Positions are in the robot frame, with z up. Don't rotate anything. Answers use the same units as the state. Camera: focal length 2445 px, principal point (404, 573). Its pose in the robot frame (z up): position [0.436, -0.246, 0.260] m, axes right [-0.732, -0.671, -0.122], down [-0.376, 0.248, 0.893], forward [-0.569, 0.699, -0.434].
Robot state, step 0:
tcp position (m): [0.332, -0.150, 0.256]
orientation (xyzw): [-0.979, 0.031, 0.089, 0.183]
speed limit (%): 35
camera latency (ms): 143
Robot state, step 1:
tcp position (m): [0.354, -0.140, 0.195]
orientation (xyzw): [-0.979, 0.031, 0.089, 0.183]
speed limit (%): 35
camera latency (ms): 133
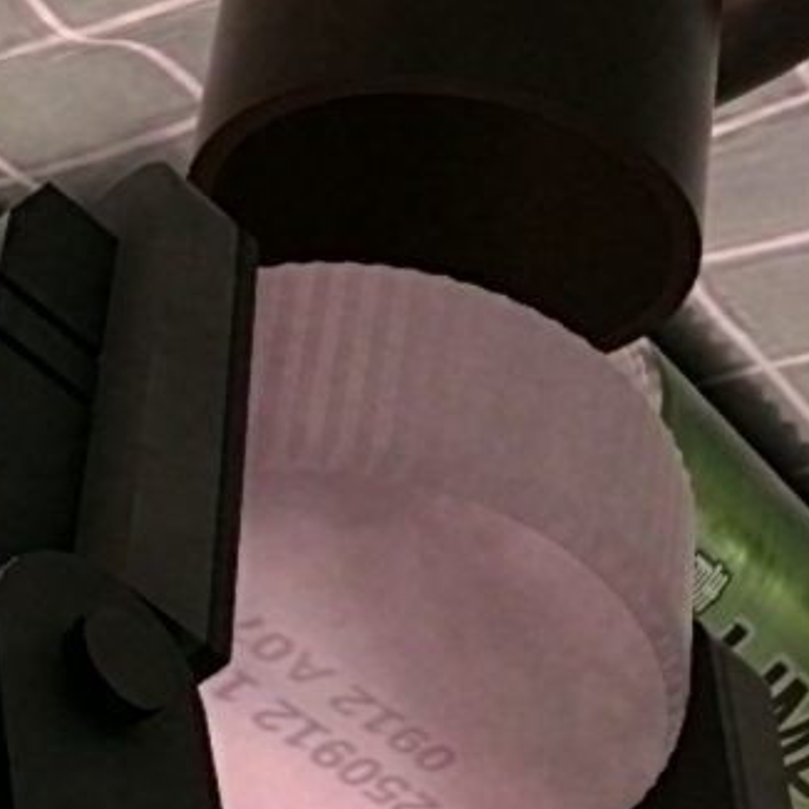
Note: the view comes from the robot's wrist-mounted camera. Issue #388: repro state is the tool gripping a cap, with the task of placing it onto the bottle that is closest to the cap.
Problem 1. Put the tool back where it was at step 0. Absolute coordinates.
[0.332, -0.150, 0.256]
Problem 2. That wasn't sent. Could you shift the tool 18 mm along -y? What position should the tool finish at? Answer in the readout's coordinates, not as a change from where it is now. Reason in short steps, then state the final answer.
Now at [0.354, -0.140, 0.195]
Move by [0.000, -0.018, 0.000]
x: 0.354 + 0.000 = 0.354
y: -0.140 - 0.018 = -0.158
z: 0.195 + 0.000 = 0.195
Answer: [0.354, -0.158, 0.195]
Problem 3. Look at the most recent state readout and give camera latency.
133 ms
